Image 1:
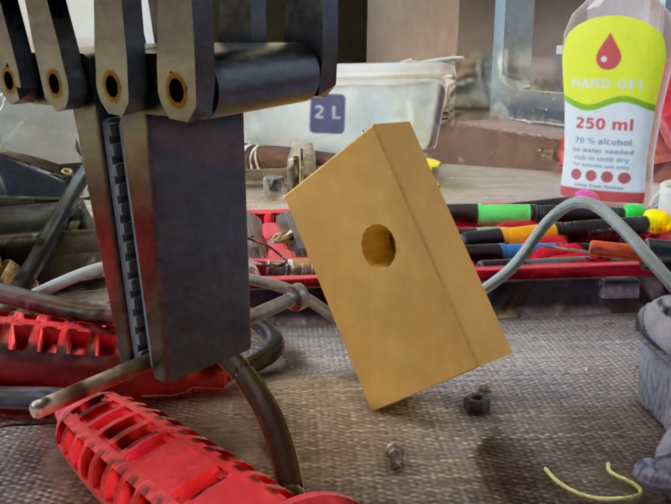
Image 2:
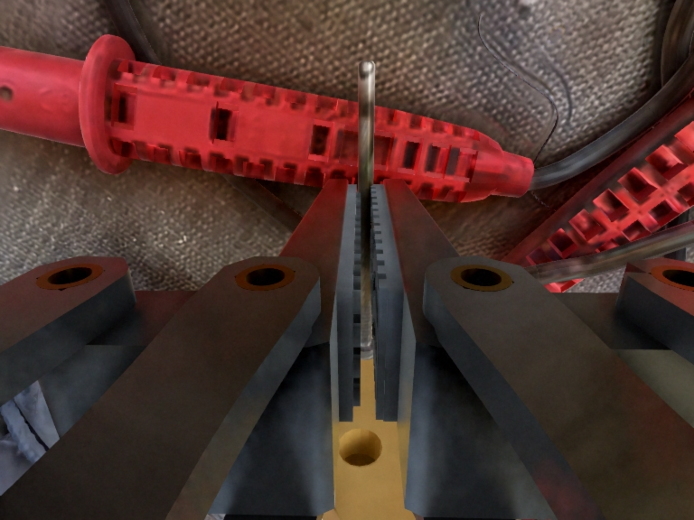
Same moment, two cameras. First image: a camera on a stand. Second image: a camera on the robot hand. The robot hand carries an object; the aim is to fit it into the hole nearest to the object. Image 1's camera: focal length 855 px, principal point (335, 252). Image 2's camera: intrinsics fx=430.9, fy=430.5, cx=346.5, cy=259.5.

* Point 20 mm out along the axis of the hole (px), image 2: (361, 397)
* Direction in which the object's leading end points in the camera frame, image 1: [0.70, -0.28, 0.66]
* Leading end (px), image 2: (364, 355)

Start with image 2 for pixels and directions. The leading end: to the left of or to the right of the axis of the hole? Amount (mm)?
0.3 mm right

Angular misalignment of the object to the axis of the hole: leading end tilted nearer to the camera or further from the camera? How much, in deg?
7 degrees nearer

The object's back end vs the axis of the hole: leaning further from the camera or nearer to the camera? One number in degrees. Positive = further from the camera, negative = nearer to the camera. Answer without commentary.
7

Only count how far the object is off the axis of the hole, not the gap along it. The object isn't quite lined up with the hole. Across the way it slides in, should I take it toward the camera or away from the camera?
toward

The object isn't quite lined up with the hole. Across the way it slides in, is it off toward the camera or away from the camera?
away
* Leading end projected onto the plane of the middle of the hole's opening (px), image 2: (361, 423)
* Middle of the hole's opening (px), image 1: (378, 246)
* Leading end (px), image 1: (302, 294)

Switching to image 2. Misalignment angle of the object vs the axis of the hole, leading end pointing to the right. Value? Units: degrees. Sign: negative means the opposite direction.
1

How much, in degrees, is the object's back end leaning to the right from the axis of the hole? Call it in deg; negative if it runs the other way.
-1
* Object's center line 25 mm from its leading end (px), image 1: (225, 327)
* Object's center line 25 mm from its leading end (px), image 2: (365, 272)
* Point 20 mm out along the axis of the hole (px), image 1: (324, 257)
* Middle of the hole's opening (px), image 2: (360, 446)
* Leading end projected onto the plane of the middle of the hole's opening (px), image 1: (376, 275)

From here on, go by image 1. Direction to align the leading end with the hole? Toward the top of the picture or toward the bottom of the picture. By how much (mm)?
7.7 mm up

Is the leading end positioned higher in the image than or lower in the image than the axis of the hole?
Lower
